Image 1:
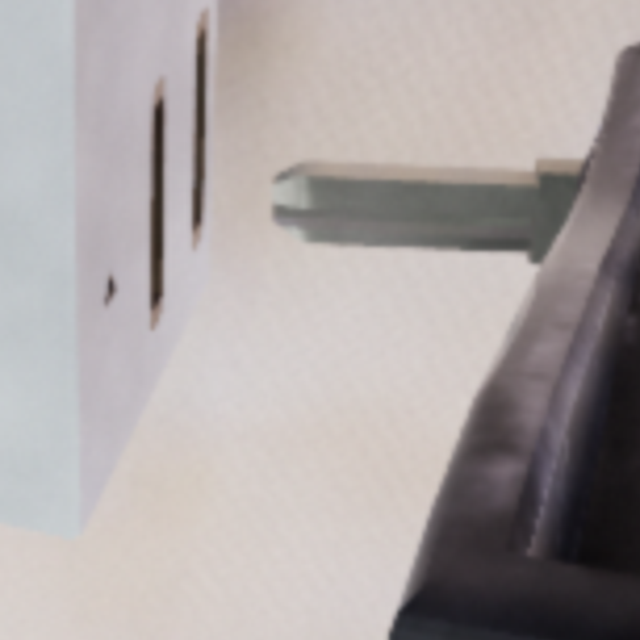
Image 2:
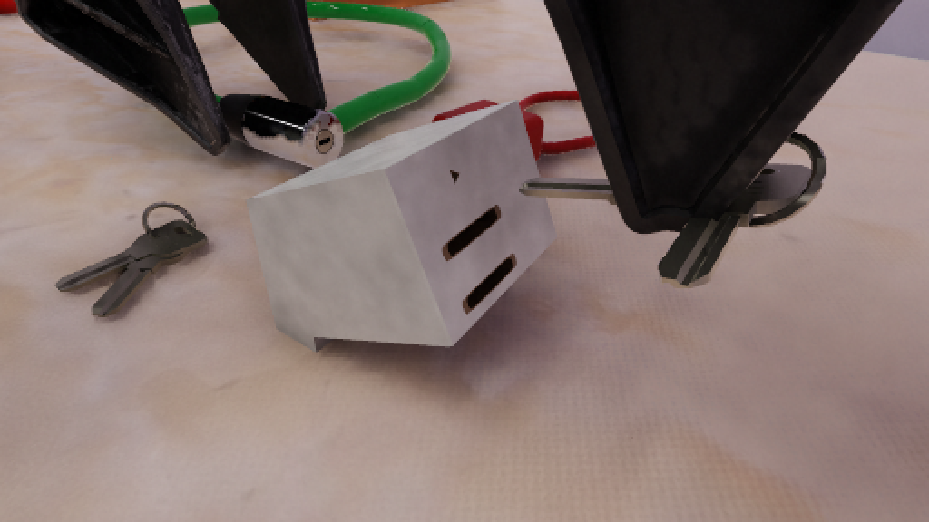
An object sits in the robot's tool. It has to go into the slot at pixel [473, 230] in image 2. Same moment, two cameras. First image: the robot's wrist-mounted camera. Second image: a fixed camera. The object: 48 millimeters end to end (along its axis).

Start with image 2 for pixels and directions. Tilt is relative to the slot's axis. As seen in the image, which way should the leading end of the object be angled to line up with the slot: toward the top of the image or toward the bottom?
bottom

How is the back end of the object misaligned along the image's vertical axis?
Tilted down

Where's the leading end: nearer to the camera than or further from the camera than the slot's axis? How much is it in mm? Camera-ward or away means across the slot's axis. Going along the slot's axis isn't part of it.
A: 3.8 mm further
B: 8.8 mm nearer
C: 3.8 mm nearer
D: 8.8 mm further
A

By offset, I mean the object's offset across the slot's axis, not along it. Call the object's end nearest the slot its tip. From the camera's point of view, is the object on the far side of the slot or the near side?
The far side

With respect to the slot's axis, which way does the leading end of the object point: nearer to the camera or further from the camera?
Nearer

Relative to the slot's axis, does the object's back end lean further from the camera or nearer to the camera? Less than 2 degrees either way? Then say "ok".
Further
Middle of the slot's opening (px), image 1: (157, 206)
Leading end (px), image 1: (273, 200)
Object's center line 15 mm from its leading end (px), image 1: (487, 209)
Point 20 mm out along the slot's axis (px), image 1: (422, 249)
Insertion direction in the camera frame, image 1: [-0.98, -0.12, 0.18]
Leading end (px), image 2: (522, 186)
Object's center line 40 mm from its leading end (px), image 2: (760, 196)
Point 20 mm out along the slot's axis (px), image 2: (564, 221)
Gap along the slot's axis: 10.1 mm
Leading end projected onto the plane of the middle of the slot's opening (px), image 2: (480, 193)
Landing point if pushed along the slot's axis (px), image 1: (135, 177)
